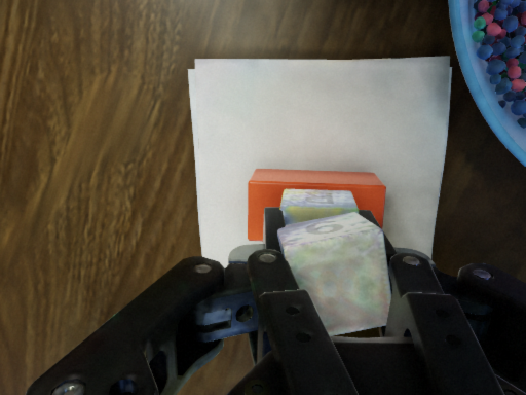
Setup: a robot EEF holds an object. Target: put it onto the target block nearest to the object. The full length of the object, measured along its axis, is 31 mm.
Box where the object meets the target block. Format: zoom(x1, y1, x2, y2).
zoom(250, 160, 430, 340)
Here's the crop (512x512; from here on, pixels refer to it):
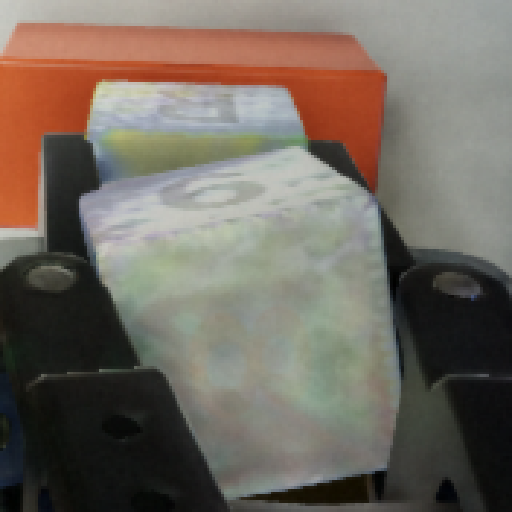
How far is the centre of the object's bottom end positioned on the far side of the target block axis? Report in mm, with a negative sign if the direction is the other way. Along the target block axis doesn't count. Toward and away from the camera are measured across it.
2
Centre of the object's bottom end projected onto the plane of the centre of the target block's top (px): [201, 252]
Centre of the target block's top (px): [193, 239]
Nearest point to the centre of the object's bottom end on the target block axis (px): [195, 265]
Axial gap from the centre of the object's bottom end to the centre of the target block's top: 9 mm
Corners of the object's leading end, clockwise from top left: [71, 185], [302, 143], [333, 368], [109, 409]
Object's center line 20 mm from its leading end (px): [236, 329]
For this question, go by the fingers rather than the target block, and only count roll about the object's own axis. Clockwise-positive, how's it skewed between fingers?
-11°
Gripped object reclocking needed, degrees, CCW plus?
-11°
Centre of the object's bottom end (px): [204, 278]
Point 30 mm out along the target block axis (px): [202, 336]
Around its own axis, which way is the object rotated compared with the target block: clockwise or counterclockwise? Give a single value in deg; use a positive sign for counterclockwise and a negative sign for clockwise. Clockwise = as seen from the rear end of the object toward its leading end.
10
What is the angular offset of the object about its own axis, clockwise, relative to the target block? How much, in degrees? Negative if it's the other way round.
-10
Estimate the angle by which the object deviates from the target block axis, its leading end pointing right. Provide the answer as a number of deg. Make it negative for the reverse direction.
-8
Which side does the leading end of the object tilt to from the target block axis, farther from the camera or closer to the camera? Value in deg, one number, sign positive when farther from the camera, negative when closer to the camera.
5
